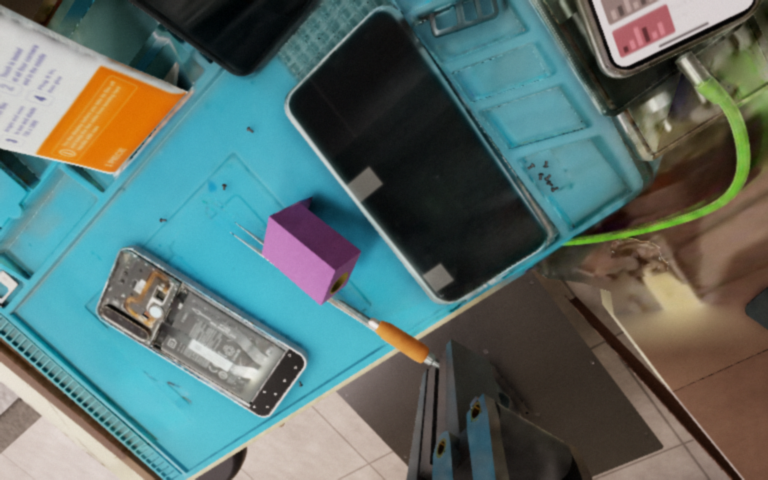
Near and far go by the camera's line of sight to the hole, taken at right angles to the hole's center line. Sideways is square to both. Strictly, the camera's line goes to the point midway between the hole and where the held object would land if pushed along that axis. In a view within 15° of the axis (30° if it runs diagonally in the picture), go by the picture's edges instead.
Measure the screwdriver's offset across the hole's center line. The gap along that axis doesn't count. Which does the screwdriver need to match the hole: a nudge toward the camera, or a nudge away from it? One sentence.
It needs a nudge away from the camera.

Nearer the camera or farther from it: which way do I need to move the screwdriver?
Farther from it.

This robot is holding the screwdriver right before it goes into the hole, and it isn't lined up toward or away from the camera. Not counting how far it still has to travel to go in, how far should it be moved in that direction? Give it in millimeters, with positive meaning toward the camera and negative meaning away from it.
-7.4 mm

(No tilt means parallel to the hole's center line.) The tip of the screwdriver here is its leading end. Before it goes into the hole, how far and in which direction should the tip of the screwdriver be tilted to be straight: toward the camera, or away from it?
7.7° away from the camera

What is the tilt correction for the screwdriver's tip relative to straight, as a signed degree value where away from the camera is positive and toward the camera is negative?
+7.7°

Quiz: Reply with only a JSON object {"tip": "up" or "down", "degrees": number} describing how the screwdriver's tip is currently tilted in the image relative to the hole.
{"tip": "down", "degrees": 7.2}

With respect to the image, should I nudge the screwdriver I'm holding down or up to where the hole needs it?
up

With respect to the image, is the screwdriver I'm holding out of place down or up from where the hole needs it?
down

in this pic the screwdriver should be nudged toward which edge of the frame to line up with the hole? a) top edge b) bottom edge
a
